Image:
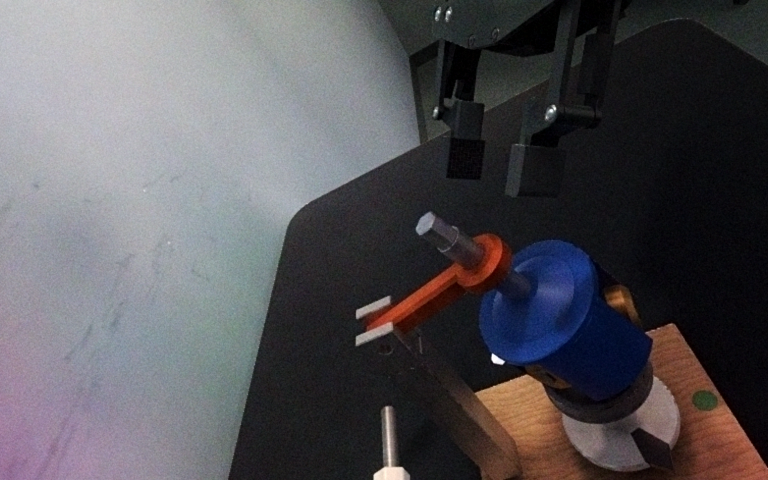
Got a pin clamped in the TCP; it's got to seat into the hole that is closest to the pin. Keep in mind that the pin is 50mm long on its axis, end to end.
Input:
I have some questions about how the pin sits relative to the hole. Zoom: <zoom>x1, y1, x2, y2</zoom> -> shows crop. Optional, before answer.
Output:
<zoom>320, 320, 480, 480</zoom>
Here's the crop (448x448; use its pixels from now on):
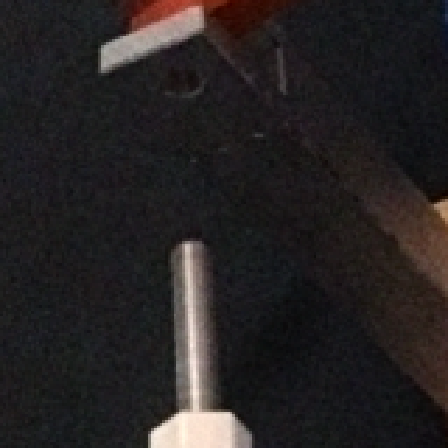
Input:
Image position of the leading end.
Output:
[190, 247]
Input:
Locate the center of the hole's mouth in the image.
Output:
[181, 83]
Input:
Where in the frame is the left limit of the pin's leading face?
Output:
[171, 248]
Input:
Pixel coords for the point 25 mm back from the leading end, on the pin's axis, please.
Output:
[199, 408]
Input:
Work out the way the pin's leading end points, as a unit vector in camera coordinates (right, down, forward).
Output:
[-0.04, -0.64, 0.76]
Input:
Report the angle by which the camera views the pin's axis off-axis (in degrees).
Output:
59 deg
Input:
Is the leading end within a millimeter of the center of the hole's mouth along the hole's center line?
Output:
no
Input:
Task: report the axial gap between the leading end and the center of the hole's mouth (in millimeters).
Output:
25.6 mm
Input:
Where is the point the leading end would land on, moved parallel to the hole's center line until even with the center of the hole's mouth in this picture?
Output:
[185, 111]
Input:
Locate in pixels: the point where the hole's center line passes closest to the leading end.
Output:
[187, 220]
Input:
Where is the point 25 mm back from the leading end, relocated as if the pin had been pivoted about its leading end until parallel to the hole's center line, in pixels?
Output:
[197, 407]
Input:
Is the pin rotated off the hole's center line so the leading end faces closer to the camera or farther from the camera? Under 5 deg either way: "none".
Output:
none
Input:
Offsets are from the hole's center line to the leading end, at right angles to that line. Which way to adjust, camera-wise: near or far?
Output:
Near.
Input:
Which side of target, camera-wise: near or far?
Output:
Far.
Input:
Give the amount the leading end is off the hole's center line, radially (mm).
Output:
7.5 mm
